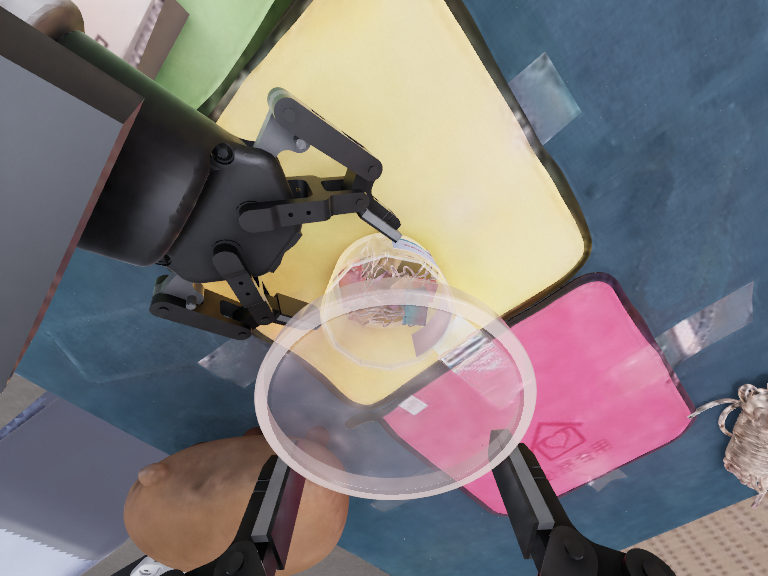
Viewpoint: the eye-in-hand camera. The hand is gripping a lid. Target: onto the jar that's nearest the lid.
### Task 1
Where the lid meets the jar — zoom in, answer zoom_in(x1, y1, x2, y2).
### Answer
zoom_in(130, 30, 560, 460)
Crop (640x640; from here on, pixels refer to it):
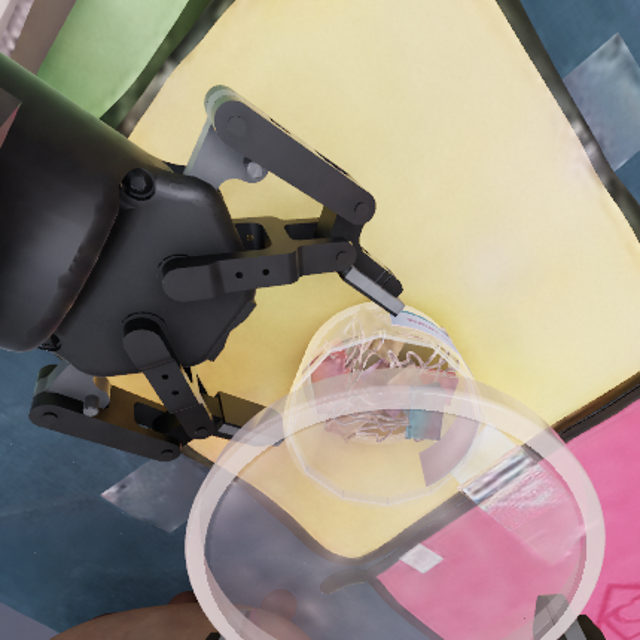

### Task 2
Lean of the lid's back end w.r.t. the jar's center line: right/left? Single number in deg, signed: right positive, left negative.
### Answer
-1

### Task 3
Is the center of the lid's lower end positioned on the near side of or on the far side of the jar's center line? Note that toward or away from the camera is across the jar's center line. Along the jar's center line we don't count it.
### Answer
Near side

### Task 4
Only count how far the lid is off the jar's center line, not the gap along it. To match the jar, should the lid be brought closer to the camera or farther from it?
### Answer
Farther

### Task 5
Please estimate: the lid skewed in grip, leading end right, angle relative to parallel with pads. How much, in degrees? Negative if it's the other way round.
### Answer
0

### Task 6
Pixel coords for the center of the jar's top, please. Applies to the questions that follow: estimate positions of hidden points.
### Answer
(384, 428)

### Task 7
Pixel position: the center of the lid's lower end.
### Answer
(393, 545)

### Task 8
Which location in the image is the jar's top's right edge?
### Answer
(480, 419)

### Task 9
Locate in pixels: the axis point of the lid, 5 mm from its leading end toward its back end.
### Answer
(394, 560)

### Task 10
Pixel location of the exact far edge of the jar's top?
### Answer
(391, 504)

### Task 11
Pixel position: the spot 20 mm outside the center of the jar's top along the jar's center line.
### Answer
(386, 451)

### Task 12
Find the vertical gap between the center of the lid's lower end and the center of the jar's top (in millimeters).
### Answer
88.8 mm

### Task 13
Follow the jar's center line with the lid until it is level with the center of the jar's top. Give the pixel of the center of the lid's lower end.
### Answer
(380, 397)

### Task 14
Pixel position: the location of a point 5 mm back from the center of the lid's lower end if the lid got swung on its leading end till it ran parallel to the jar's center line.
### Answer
(395, 560)

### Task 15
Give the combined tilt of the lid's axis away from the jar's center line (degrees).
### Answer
1°

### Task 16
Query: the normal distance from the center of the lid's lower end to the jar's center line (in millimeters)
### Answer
16.0 mm
